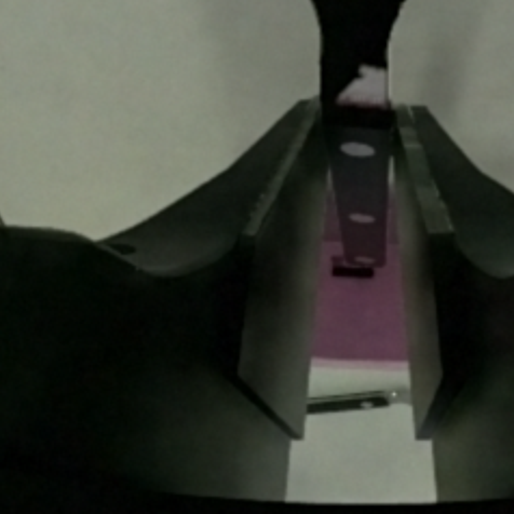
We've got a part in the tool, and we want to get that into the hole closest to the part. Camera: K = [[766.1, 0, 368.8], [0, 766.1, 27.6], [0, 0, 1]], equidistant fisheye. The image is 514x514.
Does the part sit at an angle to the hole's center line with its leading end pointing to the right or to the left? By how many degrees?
0 degrees
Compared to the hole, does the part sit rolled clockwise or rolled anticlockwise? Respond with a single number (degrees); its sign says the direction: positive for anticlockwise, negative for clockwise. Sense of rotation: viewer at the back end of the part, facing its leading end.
-4
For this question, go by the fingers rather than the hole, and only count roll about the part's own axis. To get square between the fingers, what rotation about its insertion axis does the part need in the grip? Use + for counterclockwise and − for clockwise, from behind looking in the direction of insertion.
7°
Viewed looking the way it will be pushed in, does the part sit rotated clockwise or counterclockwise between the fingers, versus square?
clockwise
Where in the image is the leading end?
(366, 259)
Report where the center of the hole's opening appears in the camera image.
(351, 266)
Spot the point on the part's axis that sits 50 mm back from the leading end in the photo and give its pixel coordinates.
(364, 216)
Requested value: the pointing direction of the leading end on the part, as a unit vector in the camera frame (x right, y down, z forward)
[0.01, 0.50, 0.86]
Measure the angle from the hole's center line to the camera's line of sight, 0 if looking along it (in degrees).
12 degrees
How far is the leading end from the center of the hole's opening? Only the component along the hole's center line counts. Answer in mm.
Hard to tell when looking along the axis: roughly 0 to 24 mm. A look from the side would settle it.
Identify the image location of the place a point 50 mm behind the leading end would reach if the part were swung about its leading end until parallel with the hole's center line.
(365, 217)
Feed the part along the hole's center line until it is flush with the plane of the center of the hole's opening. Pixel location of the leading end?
(366, 266)
